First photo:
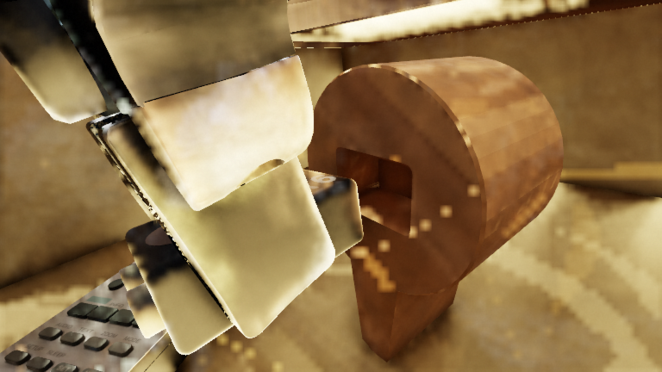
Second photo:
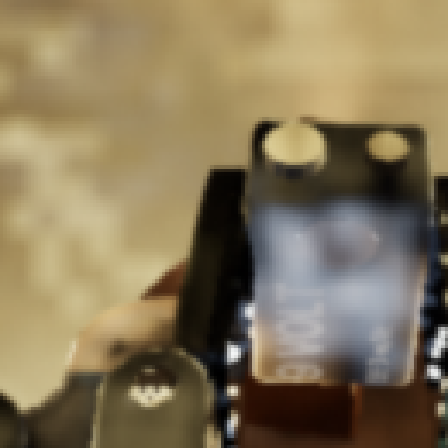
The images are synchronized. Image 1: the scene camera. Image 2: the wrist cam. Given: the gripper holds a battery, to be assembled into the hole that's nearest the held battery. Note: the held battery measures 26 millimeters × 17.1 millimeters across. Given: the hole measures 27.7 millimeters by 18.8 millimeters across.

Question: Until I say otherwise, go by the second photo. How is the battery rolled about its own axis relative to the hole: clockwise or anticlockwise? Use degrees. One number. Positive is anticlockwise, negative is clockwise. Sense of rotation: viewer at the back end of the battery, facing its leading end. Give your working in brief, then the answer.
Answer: Across its leading end, its midline runs from [257, 339] to [408, 344]
Matched to the hole, that would run from [258, 333] to [408, 350]
So it's rolled about 5° anticlockwise
So: 5
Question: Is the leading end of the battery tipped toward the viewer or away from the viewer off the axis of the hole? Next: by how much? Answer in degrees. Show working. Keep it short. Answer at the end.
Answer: Leading end at [332, 342]
30 mm back along its center line: [337, 228]
If it were straight, that would be at [353, 236]
The difference has a component of 5.4 px away from the viewer
At about 5.44 px/mm, that's 5.4 / 5.44 = 1.0 mm
Its back end leans asin(1.0 / 30) = 2° that way, so its leading end points toward the viewer
So: Toward, 2 degrees
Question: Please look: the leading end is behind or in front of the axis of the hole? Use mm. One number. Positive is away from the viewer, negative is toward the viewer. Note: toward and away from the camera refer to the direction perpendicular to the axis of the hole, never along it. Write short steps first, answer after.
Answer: The second photo: leading end at [332, 342], hole at [283, 376]
The first photo: leading end at [328, 199], hole at [369, 187]
Let g be the gap along the axis, d the offset away from the second photo's camera, and s the offset to the right in the second photo
s ≈ 7.3 mm
In the second photo it looks 6.5 mm out along the axis: 0.47 g + 0.88 d - 0.04 s = 6.5
In the first photo it looks 11.5 mm out along the axis: 0.77 g + 0.34 d + 0.54 s = 11.5
Solving: g = 8.4 mm, d = 3.2 mm
So: 3.2
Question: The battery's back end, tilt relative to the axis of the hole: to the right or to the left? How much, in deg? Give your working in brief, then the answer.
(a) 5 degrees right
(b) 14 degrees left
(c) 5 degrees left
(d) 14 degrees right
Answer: Leading end at [332, 342]
30 mm back along its center line: [337, 228]
If it were straight, that would be at [353, 236]
The difference has a component of 17.2 px to the left
At about 6.68 px/mm, that's 17.2 / 6.68 = 2.6 mm
Its back end leans asin(2.6 / 30) = 5° that way, so its leading end points to the right
So: c
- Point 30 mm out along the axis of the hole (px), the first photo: [267, 228]
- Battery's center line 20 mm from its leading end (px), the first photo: [265, 230]
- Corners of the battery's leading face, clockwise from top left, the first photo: [295, 165], [359, 177], [367, 239], [306, 215]
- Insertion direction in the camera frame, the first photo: [0.79, -0.29, 0.54]
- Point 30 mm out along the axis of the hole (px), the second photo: [297, 278]
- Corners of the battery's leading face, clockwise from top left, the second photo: [261, 297], [406, 302], [410, 390], [252, 385]
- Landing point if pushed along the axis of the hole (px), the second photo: [327, 367]
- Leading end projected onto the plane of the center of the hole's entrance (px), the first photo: [351, 190]
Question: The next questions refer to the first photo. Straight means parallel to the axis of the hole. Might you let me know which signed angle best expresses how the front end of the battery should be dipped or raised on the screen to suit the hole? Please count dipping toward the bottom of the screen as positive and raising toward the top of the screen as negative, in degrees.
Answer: +4°
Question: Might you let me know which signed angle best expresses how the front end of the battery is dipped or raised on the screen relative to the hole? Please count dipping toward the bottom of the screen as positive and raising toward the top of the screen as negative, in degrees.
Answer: -4°
